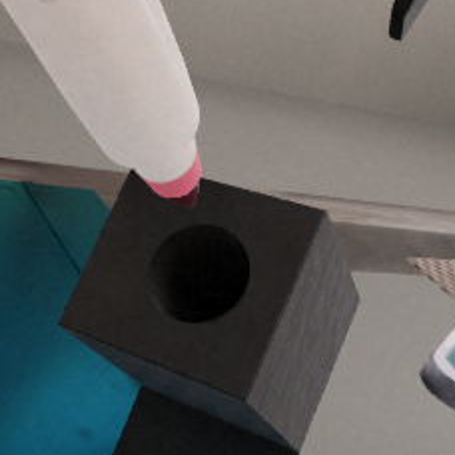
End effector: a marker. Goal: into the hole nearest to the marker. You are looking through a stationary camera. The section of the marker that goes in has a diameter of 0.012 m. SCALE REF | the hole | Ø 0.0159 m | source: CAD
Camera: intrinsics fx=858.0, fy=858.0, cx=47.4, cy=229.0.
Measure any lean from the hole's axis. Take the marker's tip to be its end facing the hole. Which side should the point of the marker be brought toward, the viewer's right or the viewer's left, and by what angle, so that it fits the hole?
The viewer's right, 4°
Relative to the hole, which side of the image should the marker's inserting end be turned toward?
Right
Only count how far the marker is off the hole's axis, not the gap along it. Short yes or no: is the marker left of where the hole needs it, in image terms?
No
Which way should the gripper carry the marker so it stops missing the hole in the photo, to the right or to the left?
It should carry it to the left.
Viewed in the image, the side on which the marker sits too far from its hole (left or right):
Right
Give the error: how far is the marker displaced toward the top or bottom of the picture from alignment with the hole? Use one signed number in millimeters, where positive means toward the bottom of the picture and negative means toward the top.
-1.6 mm
